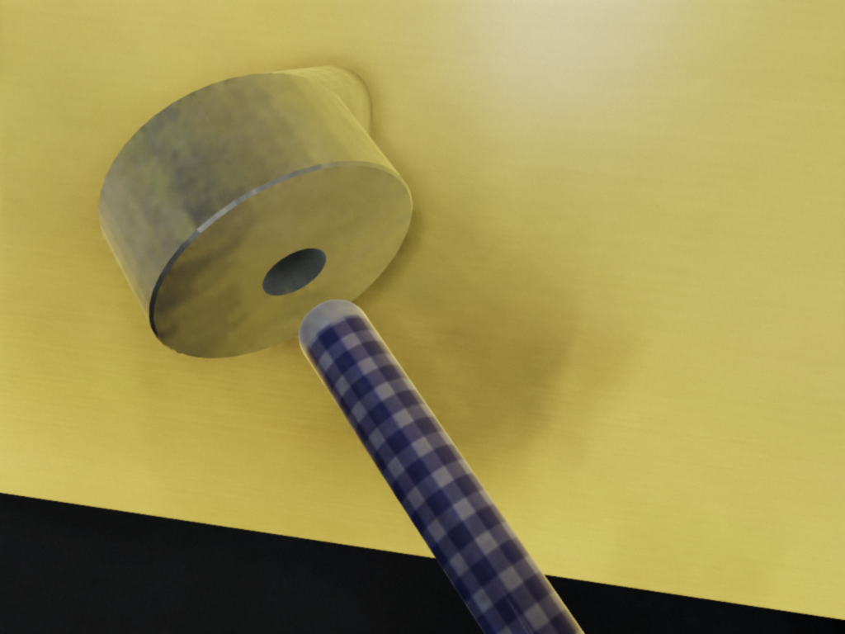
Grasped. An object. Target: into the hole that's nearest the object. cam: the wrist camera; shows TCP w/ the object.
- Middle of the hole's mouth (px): [295, 272]
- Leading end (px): [320, 311]
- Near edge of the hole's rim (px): [285, 257]
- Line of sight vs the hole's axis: 61°
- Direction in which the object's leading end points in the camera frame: [-0.53, -0.70, 0.48]
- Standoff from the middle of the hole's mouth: 1.22 cm
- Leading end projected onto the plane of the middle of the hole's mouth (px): [290, 264]
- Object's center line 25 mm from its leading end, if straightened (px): [388, 417]

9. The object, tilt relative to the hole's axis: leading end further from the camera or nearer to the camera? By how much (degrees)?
Further, 9°

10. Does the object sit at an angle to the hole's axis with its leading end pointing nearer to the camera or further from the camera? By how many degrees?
Further, 9°

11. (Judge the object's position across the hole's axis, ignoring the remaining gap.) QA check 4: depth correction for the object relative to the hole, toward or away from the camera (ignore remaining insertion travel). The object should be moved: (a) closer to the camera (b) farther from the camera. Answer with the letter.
b

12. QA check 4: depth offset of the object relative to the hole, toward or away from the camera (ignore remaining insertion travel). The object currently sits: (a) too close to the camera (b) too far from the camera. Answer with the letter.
a
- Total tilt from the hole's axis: 9°
